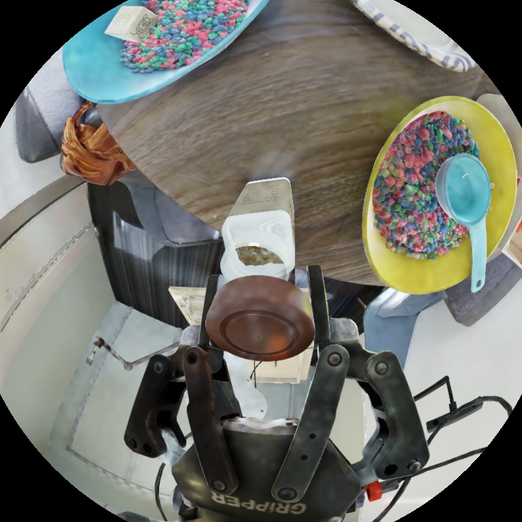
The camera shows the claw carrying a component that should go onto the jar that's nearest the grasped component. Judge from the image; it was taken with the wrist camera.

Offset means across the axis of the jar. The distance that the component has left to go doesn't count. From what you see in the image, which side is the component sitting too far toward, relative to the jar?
The right

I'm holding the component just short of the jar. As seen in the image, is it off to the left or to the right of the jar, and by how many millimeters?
To the right, 7 mm

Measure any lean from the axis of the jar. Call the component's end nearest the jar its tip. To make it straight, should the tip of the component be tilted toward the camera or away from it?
The tip should be tilted 7° toward the camera.

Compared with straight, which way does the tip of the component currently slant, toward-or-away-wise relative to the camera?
Away from the camera

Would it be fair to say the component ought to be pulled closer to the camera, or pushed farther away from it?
pushed
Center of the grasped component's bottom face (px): (261, 314)
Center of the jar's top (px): (254, 271)
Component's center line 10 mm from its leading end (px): (259, 332)
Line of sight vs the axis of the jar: 44°
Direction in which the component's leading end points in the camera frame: [0.10, -0.55, 0.83]

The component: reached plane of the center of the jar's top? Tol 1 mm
No
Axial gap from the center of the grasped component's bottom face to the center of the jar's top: 28 mm
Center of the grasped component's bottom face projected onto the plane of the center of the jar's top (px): (268, 271)
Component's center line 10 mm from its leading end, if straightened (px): (258, 333)
